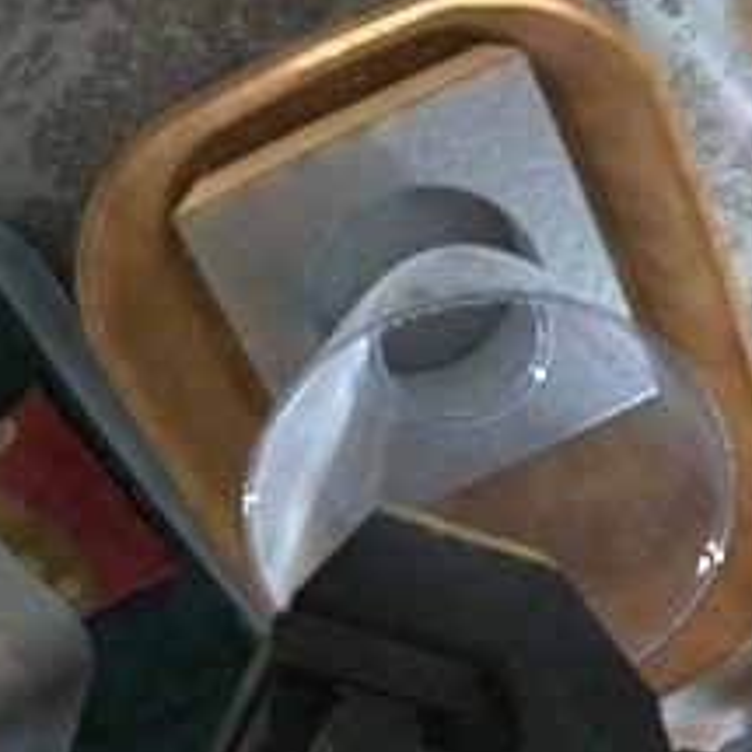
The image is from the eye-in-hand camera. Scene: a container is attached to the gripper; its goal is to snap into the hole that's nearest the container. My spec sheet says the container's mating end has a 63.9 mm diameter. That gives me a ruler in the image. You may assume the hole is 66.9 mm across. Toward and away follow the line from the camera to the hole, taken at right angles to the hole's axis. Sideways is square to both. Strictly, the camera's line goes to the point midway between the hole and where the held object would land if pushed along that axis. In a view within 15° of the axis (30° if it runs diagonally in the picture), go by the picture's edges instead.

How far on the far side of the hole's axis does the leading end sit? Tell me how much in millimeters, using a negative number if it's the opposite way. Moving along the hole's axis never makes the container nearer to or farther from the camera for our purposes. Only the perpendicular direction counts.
9.7
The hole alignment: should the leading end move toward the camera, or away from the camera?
toward
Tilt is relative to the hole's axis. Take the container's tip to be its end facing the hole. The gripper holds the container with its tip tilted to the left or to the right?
The tip is tilted to the right.
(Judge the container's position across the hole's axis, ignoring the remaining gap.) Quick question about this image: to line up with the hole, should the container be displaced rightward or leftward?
It should be displaced leftward.
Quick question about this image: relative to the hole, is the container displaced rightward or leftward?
It's displaced rightward.
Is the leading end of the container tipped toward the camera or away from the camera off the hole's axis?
away
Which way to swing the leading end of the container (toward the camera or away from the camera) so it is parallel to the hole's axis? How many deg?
toward, 3°
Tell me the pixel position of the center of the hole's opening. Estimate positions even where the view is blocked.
[426, 308]
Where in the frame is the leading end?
[459, 338]
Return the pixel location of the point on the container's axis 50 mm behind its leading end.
[473, 416]
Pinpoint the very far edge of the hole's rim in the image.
[470, 412]
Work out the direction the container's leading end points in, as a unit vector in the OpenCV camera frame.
[-0.01, -0.26, 0.97]
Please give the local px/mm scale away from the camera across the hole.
3.6
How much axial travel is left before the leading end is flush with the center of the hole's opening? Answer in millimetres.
Unclear at this size: roughly 0 to 9 mm. A closer look would help.
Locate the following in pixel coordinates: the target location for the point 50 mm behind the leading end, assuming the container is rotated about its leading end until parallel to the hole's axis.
[496, 419]
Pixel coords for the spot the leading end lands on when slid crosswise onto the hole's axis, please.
[428, 314]
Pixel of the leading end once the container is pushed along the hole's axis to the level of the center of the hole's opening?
[456, 332]
